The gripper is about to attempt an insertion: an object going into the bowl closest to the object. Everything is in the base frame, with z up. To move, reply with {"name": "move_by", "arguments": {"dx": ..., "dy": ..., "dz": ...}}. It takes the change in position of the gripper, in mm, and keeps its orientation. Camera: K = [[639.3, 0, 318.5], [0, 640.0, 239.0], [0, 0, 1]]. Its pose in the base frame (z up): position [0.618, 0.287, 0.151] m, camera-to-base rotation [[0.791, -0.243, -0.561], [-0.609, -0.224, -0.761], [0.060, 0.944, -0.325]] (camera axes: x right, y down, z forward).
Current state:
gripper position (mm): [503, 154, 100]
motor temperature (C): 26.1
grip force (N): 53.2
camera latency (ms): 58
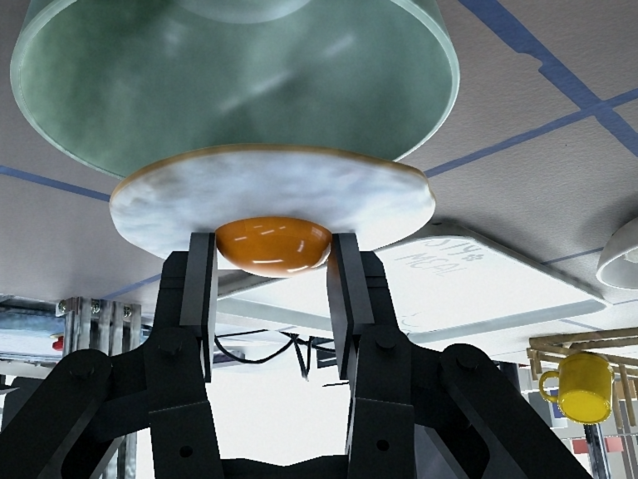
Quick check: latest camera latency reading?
58 ms
